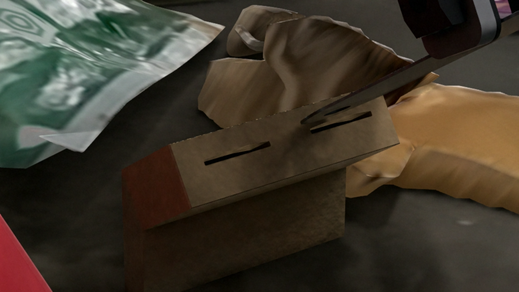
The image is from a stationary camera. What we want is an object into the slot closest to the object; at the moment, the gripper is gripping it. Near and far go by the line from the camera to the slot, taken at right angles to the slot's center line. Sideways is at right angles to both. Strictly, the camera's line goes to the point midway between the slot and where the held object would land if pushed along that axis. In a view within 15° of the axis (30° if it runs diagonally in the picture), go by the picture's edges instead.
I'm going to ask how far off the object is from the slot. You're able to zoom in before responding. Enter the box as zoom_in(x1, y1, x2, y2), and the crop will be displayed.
zoom_in(190, 0, 440, 250)
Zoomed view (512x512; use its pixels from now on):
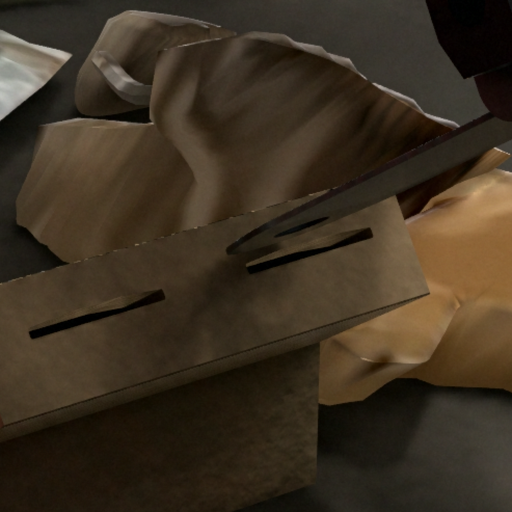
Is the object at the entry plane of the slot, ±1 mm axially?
yes
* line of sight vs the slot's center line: 36 degrees
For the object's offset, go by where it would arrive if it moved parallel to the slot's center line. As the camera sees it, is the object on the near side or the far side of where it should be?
the near side
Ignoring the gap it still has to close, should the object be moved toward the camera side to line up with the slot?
No
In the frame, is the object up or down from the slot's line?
It's up from the line in the frame.
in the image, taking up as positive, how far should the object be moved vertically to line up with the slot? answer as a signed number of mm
-3.7 mm
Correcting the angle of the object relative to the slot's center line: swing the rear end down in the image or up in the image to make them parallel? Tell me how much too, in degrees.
0 degrees
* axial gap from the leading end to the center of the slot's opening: 0.8 mm
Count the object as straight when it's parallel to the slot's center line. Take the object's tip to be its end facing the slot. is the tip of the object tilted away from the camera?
no
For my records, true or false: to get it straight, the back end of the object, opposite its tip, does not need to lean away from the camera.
True
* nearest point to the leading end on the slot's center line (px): (312, 247)
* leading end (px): (256, 245)
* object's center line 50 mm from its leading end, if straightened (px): (456, 148)
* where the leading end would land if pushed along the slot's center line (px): (253, 247)
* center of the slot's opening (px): (309, 248)
